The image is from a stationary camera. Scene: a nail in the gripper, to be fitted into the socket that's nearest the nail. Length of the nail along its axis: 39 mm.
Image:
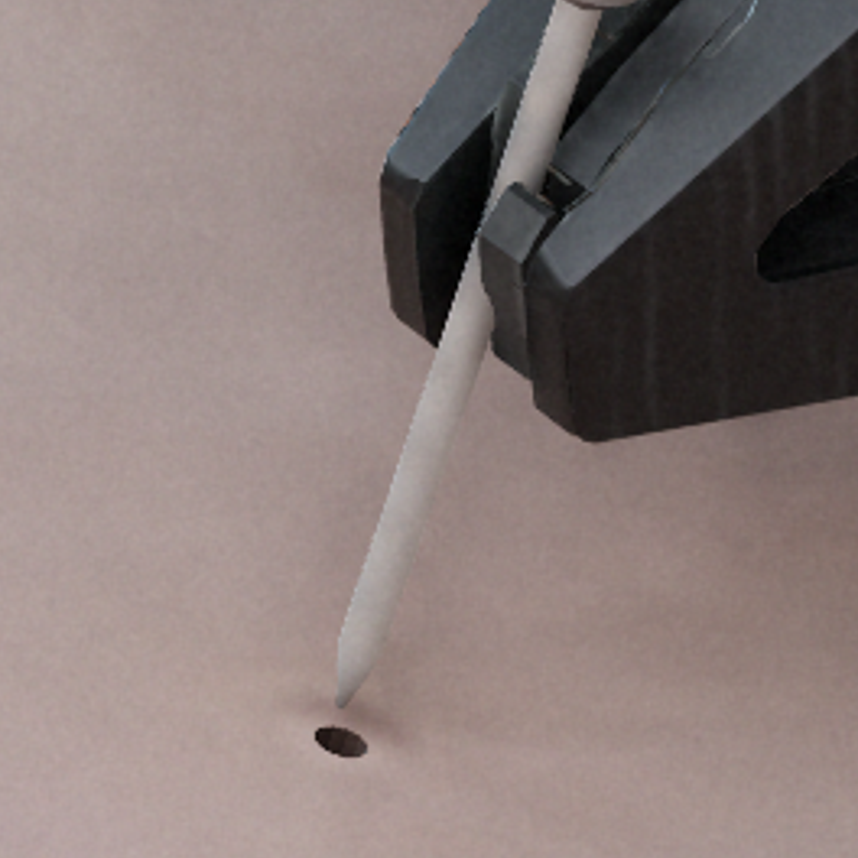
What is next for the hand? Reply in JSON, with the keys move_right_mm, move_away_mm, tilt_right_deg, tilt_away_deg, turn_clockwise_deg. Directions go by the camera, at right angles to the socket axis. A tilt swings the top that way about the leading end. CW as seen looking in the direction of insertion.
{"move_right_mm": 0.5, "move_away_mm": -2.2, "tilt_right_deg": 0, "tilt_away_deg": 1, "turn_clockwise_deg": 0}
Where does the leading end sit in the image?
[340, 706]
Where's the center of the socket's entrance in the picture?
[340, 742]
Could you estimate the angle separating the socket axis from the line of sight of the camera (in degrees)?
61
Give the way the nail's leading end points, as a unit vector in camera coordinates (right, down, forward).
[-0.29, 0.85, 0.45]
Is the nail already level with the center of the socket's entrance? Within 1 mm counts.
Yes
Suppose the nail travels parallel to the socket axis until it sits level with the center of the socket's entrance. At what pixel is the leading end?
[337, 714]
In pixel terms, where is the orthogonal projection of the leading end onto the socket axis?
[343, 733]
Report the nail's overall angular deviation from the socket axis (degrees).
1
